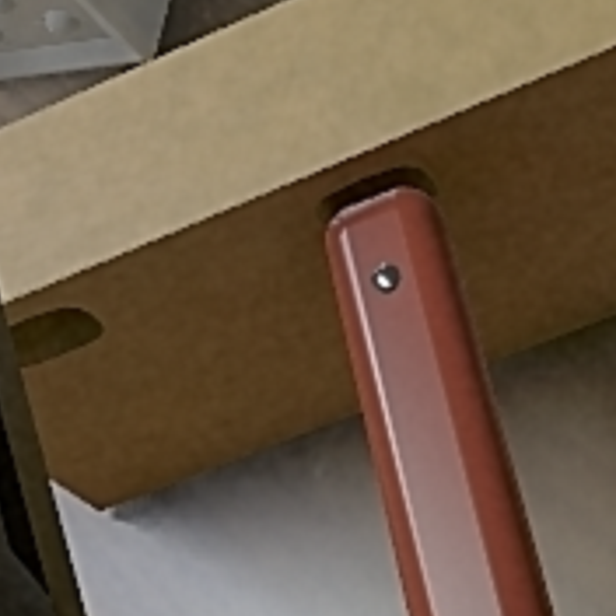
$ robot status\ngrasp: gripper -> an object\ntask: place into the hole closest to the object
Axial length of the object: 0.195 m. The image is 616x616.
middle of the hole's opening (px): x=375, y=200
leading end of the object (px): x=378, y=204
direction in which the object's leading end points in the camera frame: [-0.20, -0.80, 0.57]
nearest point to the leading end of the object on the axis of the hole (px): x=380, y=220
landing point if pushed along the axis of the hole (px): x=374, y=184
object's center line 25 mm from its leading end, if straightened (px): x=414, y=356
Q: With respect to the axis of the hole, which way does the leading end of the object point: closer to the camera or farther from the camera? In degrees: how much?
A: 7.4 degrees closer
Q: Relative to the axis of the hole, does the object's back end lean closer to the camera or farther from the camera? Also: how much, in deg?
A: 7.4 degrees farther
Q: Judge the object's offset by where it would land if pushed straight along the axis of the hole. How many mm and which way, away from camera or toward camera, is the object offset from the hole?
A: 4.0 mm toward the camera.
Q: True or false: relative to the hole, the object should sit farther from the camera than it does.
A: True
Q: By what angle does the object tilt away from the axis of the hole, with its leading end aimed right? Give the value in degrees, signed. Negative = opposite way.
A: -0.7
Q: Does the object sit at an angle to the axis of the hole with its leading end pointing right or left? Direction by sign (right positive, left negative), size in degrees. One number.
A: -0.7
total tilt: 7.4 degrees
